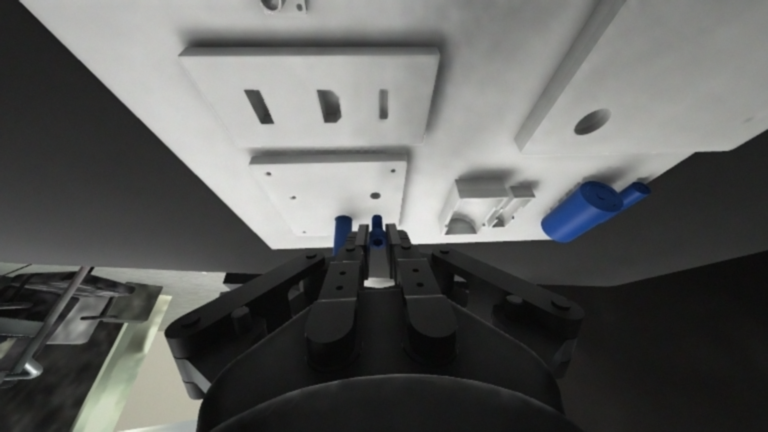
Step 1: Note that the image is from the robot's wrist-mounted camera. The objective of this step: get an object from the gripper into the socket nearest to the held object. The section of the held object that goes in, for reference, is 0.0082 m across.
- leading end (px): (376,218)
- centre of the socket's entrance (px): (375,195)
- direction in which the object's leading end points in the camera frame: [-0.05, -0.58, 0.81]
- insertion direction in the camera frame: [-0.05, -0.85, 0.53]
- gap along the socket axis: 22.3 mm
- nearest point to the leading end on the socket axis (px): (376,218)
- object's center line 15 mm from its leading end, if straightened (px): (377,235)
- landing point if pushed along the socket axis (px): (376,195)

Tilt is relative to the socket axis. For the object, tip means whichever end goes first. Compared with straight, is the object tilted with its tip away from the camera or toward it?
It's tilted with its tip away from the camera.

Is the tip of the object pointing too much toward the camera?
No

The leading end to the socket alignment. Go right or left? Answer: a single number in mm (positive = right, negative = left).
-0.5
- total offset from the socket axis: 0.5 mm
